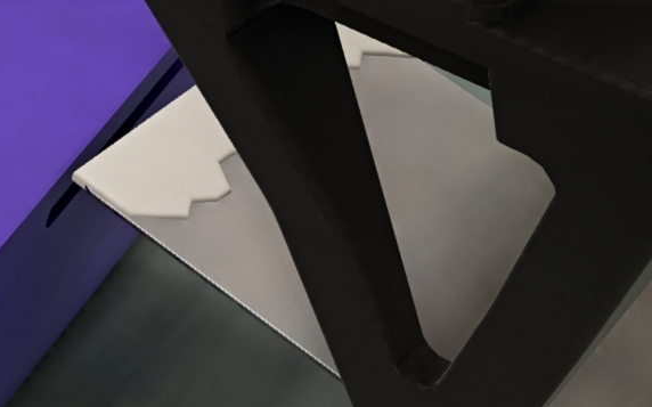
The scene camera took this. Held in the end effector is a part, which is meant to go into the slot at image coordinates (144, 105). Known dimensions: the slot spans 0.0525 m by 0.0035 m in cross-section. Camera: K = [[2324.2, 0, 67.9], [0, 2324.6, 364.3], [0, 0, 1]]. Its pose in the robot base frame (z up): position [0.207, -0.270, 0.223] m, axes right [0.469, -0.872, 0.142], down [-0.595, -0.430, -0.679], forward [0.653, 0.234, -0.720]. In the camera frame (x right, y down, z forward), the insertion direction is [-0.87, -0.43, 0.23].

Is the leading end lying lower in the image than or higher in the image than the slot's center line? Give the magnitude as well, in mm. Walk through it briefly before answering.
Leading end at (202, 82), slot at (144, 105)
Gap along the axis ≈ 7.1 mm
Pushed straight in, it lands at (152, 59)
Its miss has a component of 45.7 px up in the image
Scale that way ≈ 7.94 px/mm
Offset = 45.7 / 7.94 = 5.8 mm
=> 5.8 mm higher

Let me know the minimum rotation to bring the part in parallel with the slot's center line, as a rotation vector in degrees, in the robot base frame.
[-3, 0, 13]

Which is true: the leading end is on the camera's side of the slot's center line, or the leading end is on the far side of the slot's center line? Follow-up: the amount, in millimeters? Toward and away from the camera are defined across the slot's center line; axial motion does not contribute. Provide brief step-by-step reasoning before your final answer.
Leading end at (202, 82), slot at (144, 105)
Gap along the axis ≈ 7.1 mm
Pushed straight in, it lands at (152, 59)
Its miss has a component of 11.1 px towards the camera
Scale that way ≈ 2.0 px/mm
Offset = 11.1 / 2.0 = 5.6 mm
=> 5.6 mm to the camera's side

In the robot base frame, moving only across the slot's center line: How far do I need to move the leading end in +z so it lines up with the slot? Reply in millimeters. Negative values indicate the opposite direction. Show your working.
Move down in the image ≈ 5.8 mm, along [-0.65, 0.00, -0.76]
Move away from the camera ≈ 5.5 mm, along [0.76, 0.00, -0.65]
z: 5.8 × -0.76 + 5.5 × -0.65 = -8.0 mm
=> -8.0

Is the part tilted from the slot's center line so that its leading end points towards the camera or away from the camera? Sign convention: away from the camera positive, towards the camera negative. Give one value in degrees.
+8

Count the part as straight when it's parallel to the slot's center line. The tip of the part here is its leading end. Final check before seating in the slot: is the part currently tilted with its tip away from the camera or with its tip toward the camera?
It is tilted with its tip 8° away from the camera.

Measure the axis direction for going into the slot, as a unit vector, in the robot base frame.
[0.00, 1.00, 0.00]

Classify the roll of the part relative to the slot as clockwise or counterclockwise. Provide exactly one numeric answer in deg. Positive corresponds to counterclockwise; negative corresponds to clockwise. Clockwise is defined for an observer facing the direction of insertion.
+1
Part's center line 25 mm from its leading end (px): (359, 193)
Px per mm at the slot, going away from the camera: 2.0
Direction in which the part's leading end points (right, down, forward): [-0.74, -0.58, 0.34]
